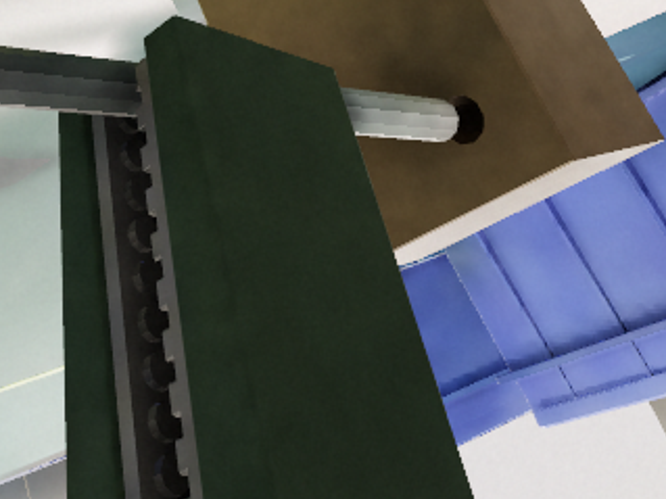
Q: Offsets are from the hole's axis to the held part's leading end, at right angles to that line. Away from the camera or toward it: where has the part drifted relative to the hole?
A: Away from it

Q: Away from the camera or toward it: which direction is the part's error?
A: Away from the camera.

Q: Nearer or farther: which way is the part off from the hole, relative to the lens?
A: Farther

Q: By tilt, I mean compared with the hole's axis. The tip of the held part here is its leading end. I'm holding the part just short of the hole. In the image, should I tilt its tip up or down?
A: Up

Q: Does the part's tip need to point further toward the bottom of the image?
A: No

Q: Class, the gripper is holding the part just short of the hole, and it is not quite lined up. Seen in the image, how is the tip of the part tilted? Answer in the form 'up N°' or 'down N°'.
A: down 8°
